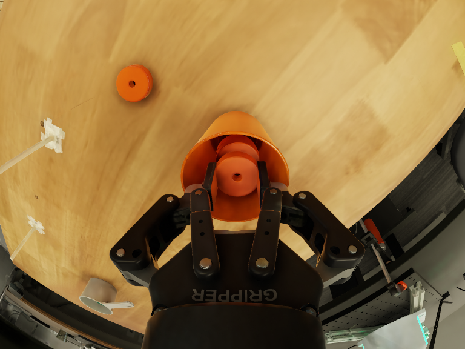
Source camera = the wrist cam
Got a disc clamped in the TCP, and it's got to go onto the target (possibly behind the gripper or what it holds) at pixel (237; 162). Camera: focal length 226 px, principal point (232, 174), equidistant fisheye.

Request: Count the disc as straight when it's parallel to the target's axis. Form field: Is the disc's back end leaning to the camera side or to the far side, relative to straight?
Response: The back end leans 4° to the camera side.

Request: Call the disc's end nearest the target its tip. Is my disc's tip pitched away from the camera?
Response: Yes.

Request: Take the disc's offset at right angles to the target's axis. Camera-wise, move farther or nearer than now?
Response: Nearer

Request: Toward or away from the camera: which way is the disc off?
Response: Away from the camera

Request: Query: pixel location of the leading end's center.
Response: (237, 171)

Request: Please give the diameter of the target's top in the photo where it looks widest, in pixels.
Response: 44

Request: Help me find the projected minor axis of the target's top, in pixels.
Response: 38

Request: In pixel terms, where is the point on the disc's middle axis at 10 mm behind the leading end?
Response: (237, 177)

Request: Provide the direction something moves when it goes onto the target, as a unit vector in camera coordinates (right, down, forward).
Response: [0.03, -0.54, 0.84]

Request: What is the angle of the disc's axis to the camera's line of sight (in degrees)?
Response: 28

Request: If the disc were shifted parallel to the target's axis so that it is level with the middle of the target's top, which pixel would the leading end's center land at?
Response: (237, 169)

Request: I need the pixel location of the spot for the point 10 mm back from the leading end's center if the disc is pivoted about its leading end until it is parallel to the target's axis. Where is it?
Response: (237, 178)

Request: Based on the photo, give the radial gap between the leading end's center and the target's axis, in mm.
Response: 6.7
